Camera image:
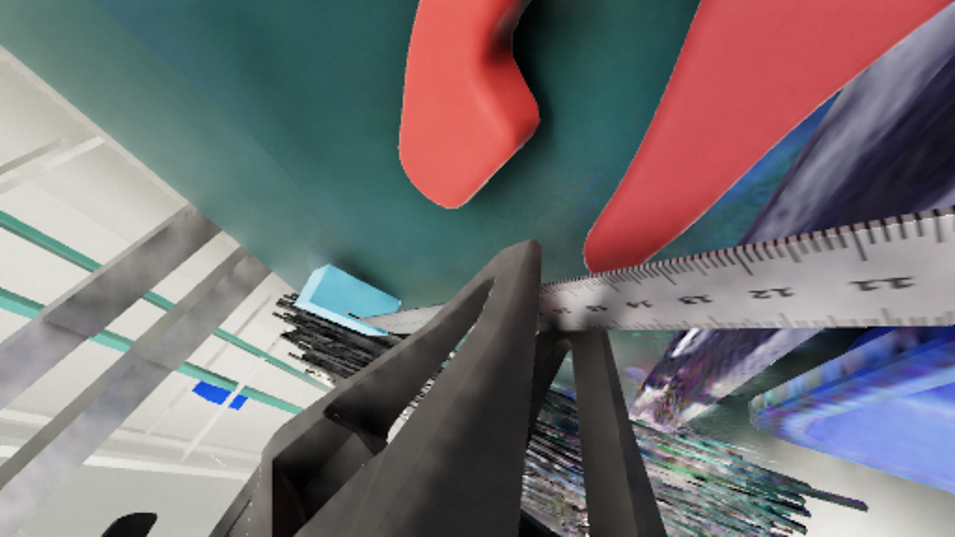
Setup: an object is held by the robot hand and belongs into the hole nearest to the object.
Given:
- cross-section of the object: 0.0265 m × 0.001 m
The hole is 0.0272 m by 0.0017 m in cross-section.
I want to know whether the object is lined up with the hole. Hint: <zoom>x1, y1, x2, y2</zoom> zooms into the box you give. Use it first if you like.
<zoom>290, 250, 490, 450</zoom>
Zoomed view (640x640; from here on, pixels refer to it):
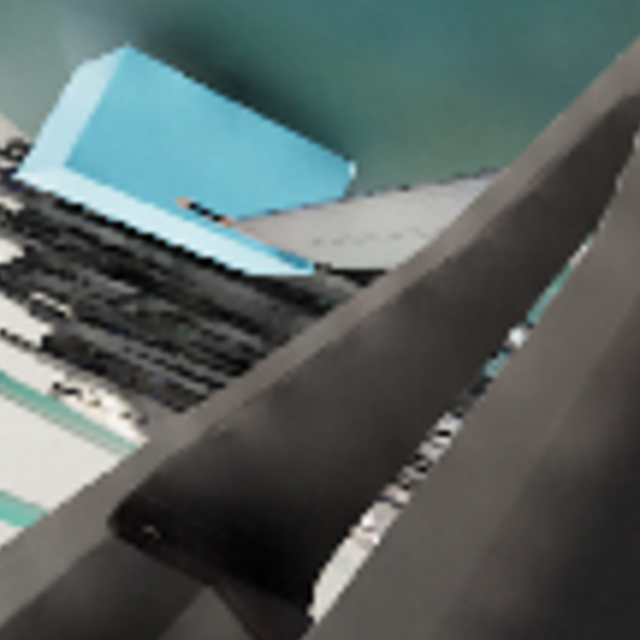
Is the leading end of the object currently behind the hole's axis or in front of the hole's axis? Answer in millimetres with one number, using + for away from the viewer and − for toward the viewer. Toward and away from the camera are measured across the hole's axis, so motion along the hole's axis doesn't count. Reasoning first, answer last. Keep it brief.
Leading end at (275, 244), hole at (233, 224)
Gap along the axis ≈ 40.9 mm
Pushed straight in, it lands at (203, 245)
Its miss has a component of 29.2 px toward the viewer
Scale that way ≈ 3.72 px/mm
Offset = 29.2 / 3.72 = 7.8 mm
Answer: -7.8
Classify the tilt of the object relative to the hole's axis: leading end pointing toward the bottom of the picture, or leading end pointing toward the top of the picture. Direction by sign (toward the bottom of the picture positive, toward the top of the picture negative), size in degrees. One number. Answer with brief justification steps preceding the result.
Leading end at (275, 244)
50 mm back along its center line: (351, 238)
If it were straight, that would be at (394, 243)
The difference has a component of 6.8 px toward the top of the picture
At about 5.33 px/mm, that's 6.8 / 5.33 = 1.3 mm
Its back end leans asin(1.3 / 50) = 1° that way, so its leading end points toward the bottom of the picture
Answer: +1
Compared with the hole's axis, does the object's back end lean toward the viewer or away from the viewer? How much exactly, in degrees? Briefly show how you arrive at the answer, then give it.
If it were straight, the object would be seen about 26° from end-on
It's seen about 16° from end-on
Its back end leans 26 - 16 = 10° toward the viewer, so its leading end points away from the viewer
Answer: toward, 10°
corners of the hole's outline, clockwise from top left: (188, 201), (277, 240), (275, 246), (185, 207)
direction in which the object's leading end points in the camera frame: [-0.57, 0.18, 0.80]
